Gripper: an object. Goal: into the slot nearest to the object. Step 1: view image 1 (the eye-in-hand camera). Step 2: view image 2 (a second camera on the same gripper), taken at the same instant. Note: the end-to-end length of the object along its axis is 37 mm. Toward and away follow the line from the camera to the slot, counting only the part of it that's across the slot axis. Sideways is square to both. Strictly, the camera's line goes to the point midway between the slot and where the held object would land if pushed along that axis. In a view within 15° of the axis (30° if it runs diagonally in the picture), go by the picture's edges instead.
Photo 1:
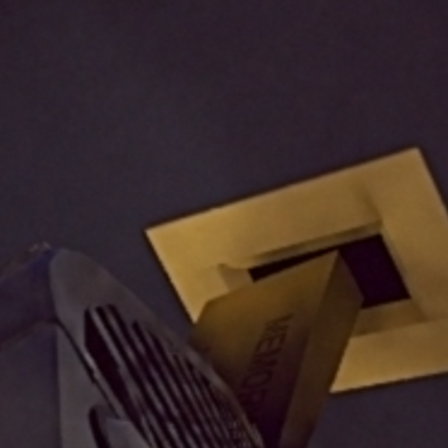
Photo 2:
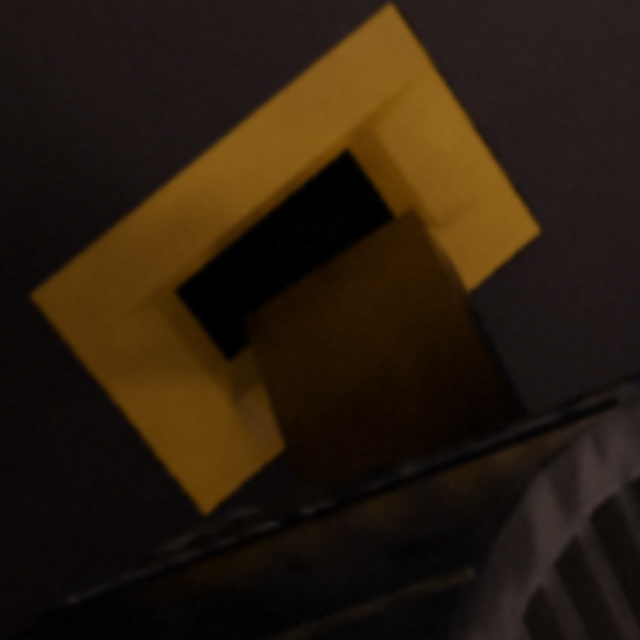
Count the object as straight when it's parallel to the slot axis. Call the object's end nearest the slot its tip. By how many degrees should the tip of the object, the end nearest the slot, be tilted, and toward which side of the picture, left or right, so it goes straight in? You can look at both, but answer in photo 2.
14.0° to the left
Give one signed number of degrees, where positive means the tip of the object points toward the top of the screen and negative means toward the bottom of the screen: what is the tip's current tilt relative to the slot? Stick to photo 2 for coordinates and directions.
6.9
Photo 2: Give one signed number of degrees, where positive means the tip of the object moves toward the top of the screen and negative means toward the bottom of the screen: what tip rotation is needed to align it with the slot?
-6.9
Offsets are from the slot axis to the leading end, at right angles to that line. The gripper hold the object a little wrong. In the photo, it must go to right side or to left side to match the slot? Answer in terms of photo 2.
Left side
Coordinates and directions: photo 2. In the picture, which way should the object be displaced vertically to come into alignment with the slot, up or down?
Up
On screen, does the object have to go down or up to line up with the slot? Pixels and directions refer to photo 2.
Up
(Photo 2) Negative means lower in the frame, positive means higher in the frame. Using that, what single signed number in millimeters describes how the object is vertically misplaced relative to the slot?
-0.8 mm
